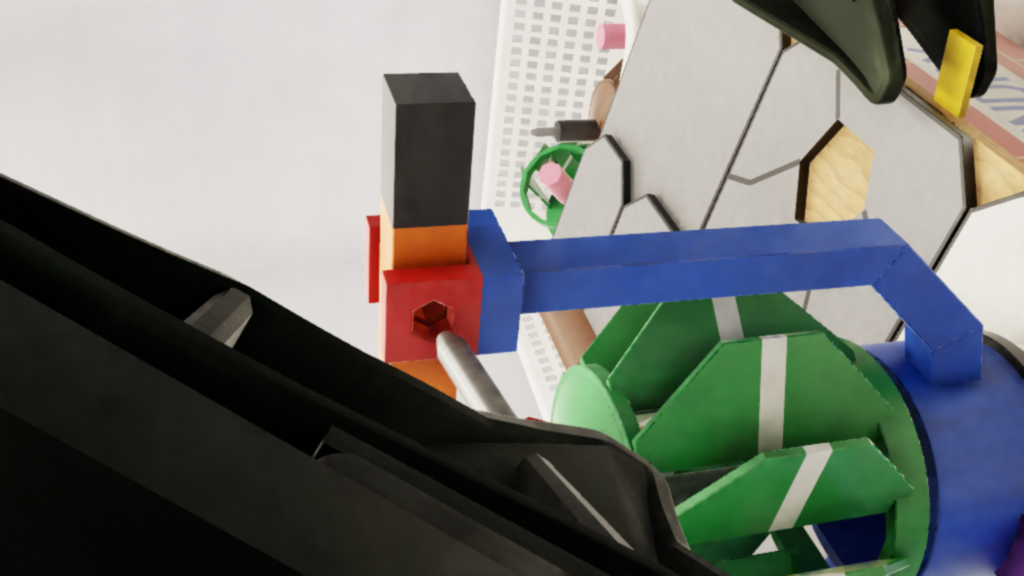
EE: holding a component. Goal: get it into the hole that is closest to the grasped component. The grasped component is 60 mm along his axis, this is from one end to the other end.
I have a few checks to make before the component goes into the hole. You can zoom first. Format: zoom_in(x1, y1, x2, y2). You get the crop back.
zoom_in(340, 270, 520, 450)
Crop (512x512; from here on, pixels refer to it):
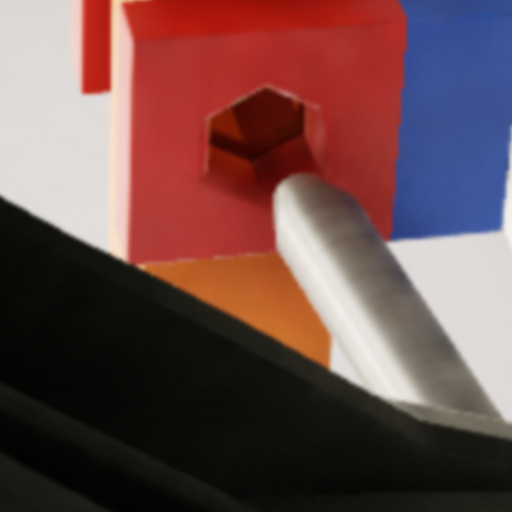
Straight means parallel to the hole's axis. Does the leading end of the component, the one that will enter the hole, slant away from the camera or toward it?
toward
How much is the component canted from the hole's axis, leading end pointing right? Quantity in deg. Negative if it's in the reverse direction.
-9
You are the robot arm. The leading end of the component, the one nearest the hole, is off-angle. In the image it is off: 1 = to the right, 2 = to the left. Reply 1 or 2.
2
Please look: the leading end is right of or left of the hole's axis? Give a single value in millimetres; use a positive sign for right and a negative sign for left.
1
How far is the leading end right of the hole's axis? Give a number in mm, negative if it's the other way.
1
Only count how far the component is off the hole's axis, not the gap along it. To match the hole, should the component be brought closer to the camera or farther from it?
Closer
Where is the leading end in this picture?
(296, 191)
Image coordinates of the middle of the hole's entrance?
(264, 146)
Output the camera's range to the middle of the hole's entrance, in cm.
19.8 cm
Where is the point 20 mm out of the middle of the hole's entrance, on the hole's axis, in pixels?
(330, 335)
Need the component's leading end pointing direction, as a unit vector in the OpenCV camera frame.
[-0.42, -0.55, 0.72]
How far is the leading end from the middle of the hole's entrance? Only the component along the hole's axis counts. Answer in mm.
3 mm
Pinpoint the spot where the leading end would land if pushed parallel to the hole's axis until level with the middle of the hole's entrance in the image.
(286, 165)
